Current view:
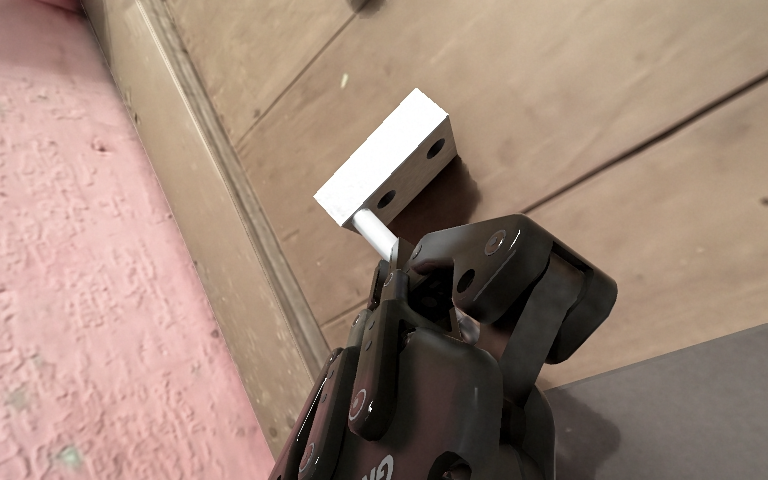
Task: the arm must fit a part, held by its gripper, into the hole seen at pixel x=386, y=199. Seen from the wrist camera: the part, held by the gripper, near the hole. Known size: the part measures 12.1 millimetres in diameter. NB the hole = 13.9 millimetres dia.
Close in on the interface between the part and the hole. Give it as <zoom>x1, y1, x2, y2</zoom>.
<zoom>290, 150, 430, 290</zoom>
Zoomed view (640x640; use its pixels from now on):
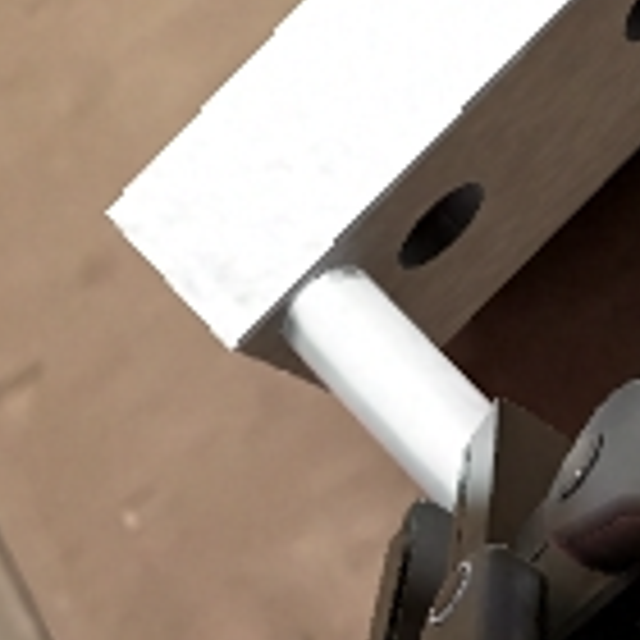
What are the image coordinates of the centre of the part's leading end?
(322,304)
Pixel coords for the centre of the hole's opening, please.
(441,226)
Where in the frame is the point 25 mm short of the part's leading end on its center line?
(458,448)
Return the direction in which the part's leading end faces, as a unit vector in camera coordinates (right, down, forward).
[-0.64, -0.67, 0.38]
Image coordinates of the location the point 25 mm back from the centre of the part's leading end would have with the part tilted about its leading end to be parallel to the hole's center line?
(463,453)
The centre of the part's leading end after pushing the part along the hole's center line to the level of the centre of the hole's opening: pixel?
(319,301)
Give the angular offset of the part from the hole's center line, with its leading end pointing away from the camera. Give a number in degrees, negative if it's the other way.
5
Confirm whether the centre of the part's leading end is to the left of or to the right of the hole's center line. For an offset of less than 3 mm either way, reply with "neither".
left
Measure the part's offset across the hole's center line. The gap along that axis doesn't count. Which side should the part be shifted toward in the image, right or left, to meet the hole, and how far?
Right, 17 mm
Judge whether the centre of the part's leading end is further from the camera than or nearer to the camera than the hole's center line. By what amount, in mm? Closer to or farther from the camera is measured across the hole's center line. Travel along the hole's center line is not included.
nearer, 11 mm
